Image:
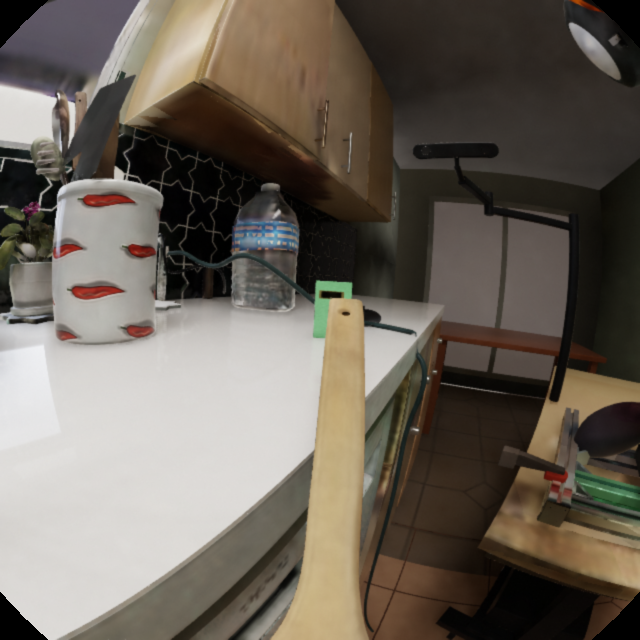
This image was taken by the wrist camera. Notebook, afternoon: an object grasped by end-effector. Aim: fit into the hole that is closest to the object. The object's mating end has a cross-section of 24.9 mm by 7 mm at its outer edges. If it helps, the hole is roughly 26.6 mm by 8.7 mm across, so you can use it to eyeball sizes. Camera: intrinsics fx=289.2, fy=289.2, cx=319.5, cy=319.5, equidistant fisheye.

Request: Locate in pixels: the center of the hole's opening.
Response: (331, 294)
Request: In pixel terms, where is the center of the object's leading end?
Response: (345, 301)
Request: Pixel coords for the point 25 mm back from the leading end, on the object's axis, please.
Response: (345, 319)
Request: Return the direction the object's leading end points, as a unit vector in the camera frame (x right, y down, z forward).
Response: [0.09, -0.55, 0.83]
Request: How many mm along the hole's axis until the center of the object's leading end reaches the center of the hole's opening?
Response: Unclear when looking along the axis: roughly 133 to 171 mm. A side view would settle it.
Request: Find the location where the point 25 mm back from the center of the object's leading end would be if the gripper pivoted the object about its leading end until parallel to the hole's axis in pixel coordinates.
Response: (350, 304)
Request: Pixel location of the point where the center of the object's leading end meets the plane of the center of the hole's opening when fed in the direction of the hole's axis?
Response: (331, 292)
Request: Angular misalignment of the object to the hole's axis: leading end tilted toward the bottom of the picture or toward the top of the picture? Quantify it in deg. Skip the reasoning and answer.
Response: Up, 25°
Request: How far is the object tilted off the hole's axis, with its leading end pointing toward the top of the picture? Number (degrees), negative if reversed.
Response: 25
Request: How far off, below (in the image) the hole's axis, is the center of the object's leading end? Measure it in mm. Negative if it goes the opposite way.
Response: -3.6
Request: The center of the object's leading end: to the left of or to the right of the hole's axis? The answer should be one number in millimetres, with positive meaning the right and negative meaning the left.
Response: 0.2
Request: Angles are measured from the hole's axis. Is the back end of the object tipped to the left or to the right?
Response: left
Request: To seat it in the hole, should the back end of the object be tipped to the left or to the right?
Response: right
